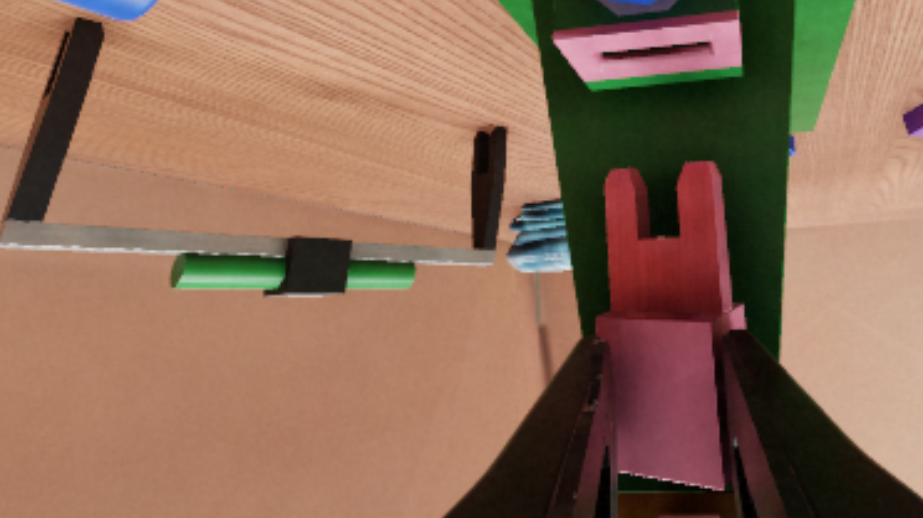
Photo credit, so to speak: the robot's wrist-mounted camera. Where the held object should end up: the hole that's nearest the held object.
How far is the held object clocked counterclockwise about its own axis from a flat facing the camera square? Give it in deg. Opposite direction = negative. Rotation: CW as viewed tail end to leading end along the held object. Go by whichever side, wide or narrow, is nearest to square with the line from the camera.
27.3
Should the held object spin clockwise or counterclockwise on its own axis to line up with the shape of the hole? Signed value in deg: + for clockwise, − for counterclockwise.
19.5
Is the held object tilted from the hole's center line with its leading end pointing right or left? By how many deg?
Left, 1.3 degrees
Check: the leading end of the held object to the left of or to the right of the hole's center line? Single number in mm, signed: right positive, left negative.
0.2
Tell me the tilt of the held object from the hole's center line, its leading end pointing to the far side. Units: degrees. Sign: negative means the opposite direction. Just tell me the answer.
-10.1
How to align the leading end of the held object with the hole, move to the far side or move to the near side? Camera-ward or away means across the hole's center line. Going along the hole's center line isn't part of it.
Far side
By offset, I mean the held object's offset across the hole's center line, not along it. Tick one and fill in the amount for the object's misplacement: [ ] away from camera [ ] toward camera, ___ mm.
Toward camera, 1.7 mm
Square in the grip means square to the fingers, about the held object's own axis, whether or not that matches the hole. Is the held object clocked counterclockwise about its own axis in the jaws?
Yes
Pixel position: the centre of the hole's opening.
(653, 54)
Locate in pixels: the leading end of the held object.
(659, 165)
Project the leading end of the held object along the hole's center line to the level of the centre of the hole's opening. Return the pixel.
(654, 50)
